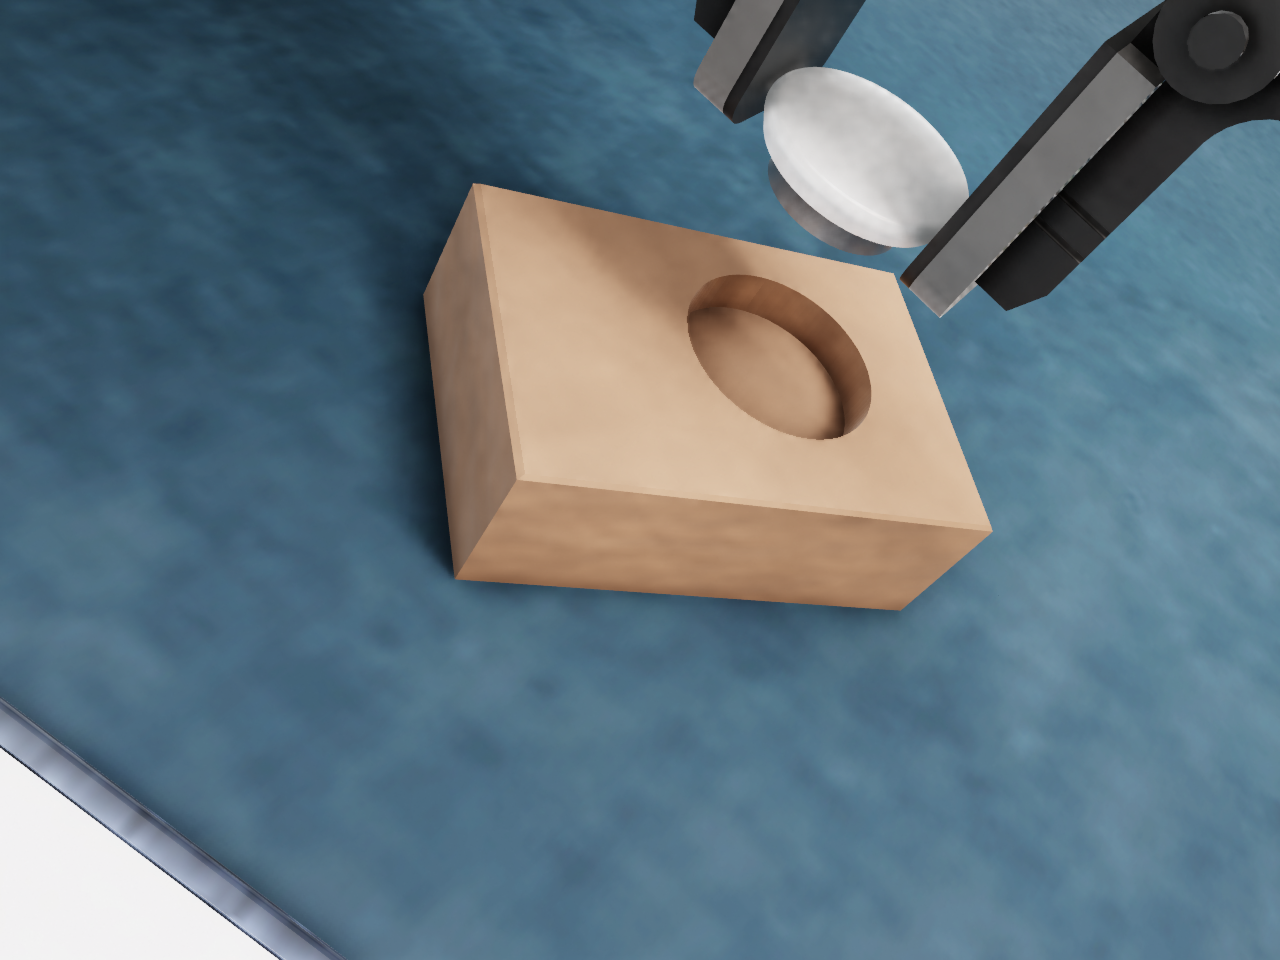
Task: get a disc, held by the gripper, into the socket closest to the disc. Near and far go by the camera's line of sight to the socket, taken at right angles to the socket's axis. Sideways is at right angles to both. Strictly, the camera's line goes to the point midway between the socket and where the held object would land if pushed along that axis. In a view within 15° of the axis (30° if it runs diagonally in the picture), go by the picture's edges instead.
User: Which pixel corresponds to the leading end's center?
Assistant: (834, 198)
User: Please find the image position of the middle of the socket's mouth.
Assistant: (781, 354)
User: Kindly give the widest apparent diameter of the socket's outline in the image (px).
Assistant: 210 px
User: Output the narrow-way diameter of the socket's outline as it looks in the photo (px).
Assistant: 128 px
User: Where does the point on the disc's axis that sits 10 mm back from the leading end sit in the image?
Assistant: (877, 139)
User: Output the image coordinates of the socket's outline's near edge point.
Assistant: (741, 409)
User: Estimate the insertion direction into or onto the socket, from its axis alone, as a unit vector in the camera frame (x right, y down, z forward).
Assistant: [-0.42, 0.56, 0.72]
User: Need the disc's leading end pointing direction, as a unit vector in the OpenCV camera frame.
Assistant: [-0.41, 0.56, 0.72]
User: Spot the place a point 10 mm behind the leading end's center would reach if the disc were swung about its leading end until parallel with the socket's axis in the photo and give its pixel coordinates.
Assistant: (878, 139)
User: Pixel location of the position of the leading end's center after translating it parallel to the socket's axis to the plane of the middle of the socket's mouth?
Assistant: (739, 327)
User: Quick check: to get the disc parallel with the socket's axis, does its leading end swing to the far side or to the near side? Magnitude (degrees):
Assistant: near side, 1 degree
